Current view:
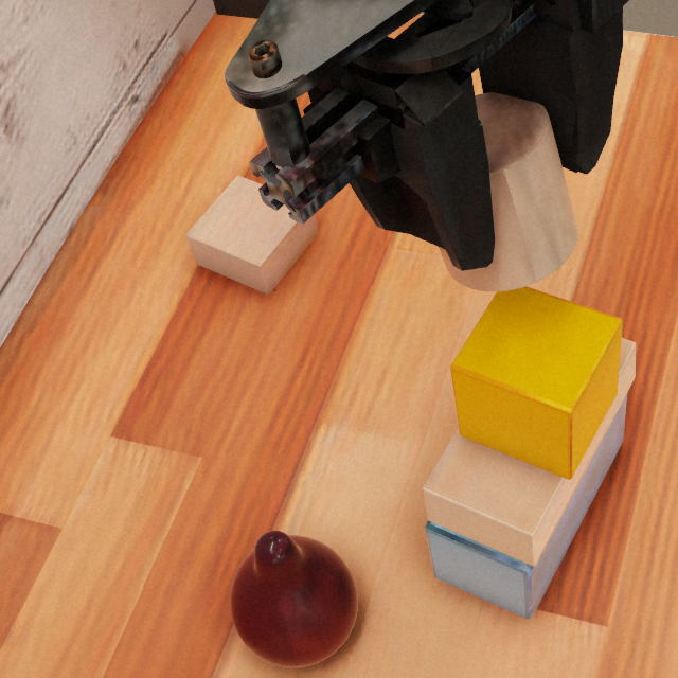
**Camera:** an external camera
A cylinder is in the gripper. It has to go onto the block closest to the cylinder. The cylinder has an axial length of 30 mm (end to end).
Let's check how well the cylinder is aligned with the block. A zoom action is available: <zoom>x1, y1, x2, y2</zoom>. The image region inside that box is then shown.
<zoom>308, 190, 678, 560</zoom>
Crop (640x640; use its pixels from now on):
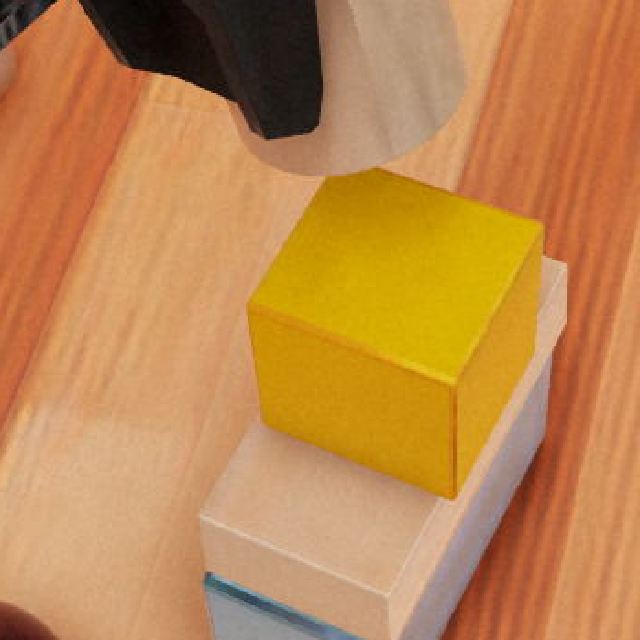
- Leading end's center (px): [351, 97]
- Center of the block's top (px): [395, 262]
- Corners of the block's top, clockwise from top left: [339, 149], [547, 220], [456, 387], [241, 305]
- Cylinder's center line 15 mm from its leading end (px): [322, 5]
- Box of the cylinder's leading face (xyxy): [237, 21, 468, 178]
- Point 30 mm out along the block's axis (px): [391, 109]
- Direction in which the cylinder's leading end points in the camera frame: [0.32, 0.70, 0.64]
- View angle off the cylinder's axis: 51°
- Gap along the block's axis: 20 mm
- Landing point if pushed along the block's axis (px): [355, 195]
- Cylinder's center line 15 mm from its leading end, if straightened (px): [347, 14]

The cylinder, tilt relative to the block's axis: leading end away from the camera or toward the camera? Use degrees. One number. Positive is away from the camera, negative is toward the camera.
-9

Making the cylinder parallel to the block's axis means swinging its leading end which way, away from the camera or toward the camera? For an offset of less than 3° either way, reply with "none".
Away

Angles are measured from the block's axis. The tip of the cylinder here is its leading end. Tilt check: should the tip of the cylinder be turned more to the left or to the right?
left

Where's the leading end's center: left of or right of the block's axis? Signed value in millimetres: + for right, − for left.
-5

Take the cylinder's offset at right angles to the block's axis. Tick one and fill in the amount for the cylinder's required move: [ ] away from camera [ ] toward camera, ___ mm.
Toward camera, 11 mm

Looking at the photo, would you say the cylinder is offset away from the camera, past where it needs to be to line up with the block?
Yes
